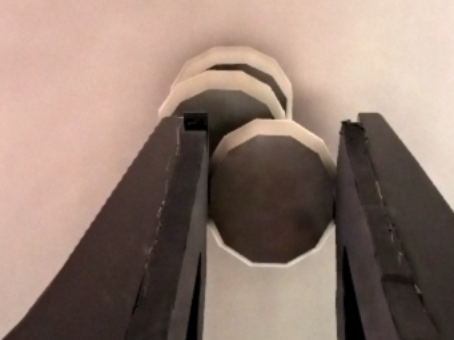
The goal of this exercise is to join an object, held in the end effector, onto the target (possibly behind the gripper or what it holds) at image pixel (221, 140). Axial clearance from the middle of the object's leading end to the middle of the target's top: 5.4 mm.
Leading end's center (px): (271, 186)
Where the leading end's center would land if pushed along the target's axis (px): (268, 157)
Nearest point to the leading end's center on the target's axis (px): (221, 169)
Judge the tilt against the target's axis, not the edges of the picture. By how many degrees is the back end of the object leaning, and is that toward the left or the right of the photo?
2°, toward the left.
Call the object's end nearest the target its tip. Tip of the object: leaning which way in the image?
Right
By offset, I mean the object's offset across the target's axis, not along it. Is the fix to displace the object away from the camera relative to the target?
No
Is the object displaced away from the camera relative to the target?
Yes
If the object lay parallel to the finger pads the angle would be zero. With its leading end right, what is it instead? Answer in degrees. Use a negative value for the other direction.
0
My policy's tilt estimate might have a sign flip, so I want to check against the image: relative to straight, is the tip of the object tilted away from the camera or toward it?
The tip is tilted away from the camera.
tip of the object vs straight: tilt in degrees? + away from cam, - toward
+22°
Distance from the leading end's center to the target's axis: 6 mm
